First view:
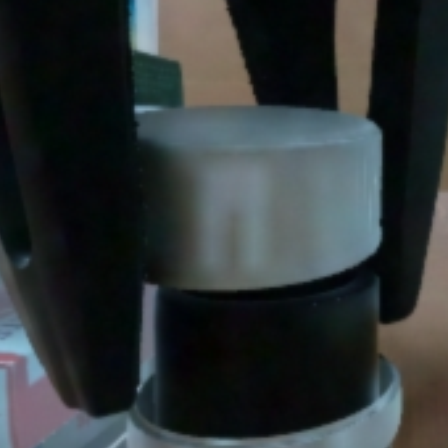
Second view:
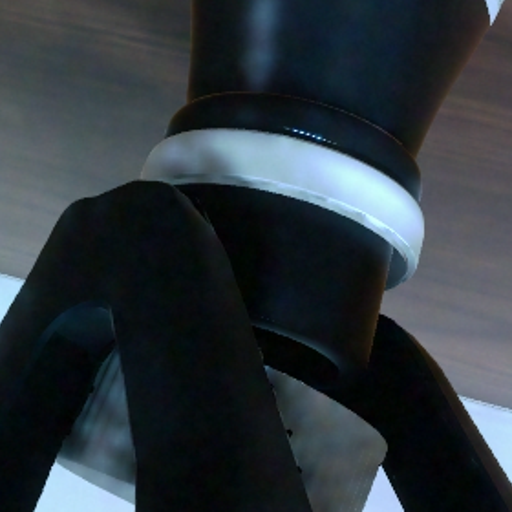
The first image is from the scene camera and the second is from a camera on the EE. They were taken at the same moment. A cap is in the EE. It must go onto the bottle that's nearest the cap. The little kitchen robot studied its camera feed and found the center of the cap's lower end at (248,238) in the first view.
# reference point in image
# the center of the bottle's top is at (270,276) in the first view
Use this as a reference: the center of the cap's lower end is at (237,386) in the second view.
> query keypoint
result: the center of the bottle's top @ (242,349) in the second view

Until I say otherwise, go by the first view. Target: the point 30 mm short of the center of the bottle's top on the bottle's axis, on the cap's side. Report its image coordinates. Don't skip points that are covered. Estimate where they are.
(269,16)
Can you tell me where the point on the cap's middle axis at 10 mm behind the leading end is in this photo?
(248,153)
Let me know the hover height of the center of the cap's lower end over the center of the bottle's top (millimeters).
4.4
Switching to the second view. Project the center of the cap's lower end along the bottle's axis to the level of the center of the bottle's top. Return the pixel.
(248,344)
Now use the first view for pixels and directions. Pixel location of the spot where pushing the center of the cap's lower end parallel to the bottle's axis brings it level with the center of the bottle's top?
(248,276)
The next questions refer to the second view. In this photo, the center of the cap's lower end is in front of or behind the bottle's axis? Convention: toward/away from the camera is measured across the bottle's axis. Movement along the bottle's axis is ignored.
in front
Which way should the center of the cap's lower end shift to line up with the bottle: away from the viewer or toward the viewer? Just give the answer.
away
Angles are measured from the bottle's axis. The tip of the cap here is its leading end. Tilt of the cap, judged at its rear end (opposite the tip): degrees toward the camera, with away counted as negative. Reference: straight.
-2°
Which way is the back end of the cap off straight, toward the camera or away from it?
Away from the camera, by 2°.
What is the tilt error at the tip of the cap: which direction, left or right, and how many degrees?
Right, 8°
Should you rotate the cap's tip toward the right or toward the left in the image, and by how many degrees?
Toward the left, 8°
